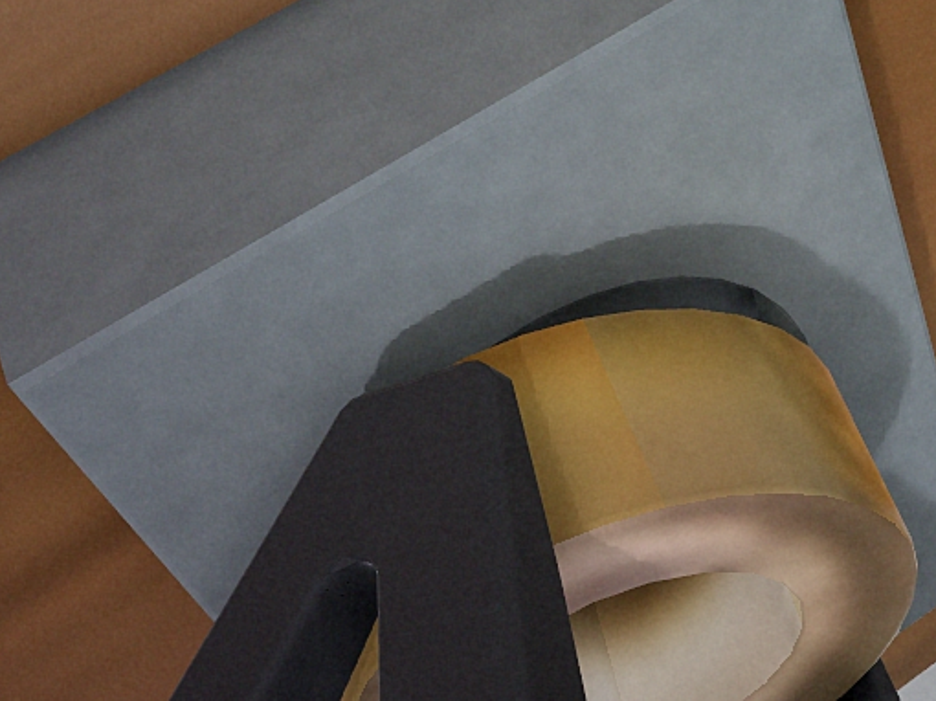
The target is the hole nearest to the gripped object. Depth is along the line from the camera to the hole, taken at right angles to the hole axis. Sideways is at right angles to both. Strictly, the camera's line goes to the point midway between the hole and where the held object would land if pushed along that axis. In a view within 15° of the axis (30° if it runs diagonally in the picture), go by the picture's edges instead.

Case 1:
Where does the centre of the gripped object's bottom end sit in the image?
[576, 485]
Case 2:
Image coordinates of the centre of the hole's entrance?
[597, 483]
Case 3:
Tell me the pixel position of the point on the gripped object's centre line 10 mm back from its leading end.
[606, 585]
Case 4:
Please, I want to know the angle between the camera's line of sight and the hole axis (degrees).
49 degrees
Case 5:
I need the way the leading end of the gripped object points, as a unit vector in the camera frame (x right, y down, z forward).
[-0.30, -0.65, 0.70]
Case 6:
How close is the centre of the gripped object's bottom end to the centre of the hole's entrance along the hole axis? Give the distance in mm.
10.7 mm
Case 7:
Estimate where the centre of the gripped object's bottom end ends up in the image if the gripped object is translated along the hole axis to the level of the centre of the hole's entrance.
[525, 412]
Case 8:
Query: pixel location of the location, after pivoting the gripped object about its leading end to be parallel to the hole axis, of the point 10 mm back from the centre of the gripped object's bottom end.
[630, 563]
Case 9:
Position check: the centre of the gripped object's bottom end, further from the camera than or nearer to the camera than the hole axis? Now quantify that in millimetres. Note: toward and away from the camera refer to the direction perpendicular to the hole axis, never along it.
Nearer, 13.6 mm
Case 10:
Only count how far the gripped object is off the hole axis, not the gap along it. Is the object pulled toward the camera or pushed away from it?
pulled
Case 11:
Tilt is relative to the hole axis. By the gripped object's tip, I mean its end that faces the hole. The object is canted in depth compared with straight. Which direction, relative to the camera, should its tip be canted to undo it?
Away from the camera
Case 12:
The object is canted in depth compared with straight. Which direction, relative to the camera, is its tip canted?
Toward the camera
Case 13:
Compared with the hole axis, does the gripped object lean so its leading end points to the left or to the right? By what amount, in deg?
Right, 15 degrees
